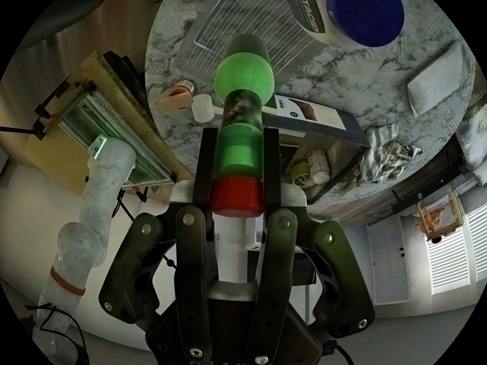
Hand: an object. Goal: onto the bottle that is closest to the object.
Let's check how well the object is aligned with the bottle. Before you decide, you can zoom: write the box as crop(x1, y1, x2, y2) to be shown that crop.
crop(180, 140, 280, 240)
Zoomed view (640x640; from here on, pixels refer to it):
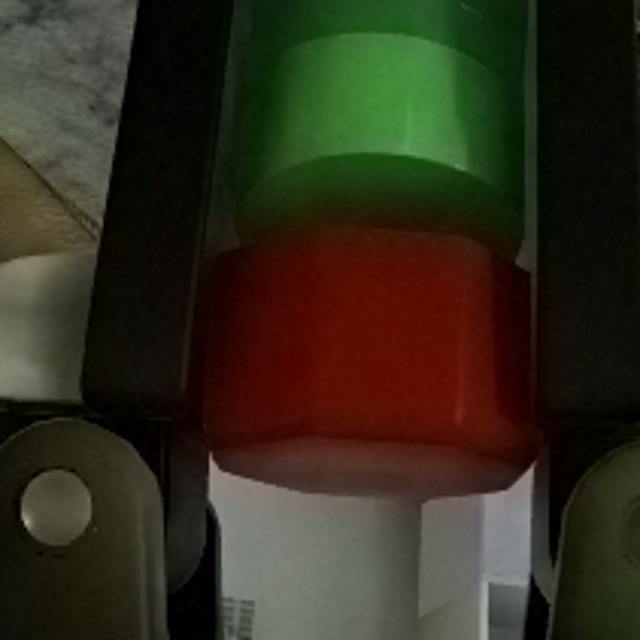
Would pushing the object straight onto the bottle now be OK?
No. Swing the object's back end 9 degrees towards the camera, pivoting on its leading end. Then guide it straight on.
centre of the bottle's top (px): (377,239)
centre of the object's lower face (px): (377,290)
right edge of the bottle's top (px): (524,247)
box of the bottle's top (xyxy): [232, 151, 524, 309]
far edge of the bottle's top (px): (374,309)
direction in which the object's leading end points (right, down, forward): [0.04, -0.93, 0.37]
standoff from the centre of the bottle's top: 4 mm
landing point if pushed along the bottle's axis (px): (380,240)
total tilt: 9 degrees
